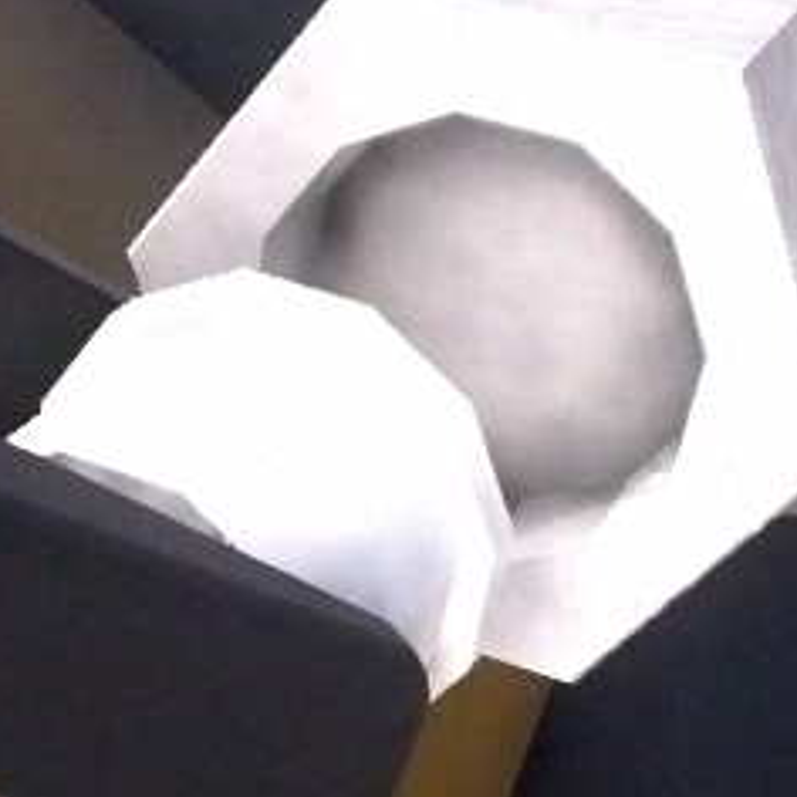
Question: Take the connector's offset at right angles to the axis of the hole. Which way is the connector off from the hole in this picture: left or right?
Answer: left
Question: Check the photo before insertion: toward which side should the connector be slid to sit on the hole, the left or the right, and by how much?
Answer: The right, 4.2 mm
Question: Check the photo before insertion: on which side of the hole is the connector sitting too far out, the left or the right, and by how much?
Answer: The left, 4.2 mm
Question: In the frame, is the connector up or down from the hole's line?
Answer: It's down from the line in the frame.
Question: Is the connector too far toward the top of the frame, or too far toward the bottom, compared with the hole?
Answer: Too far toward the bottom
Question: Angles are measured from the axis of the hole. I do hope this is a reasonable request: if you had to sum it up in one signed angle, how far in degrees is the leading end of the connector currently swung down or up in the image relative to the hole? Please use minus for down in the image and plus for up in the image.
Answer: +3°
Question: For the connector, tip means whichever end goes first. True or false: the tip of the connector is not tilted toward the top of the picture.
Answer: False
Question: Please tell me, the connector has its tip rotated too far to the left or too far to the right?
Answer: Too far to the right.
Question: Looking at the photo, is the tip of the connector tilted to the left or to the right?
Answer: To the right.
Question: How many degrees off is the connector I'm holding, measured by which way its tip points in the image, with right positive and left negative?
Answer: 3°
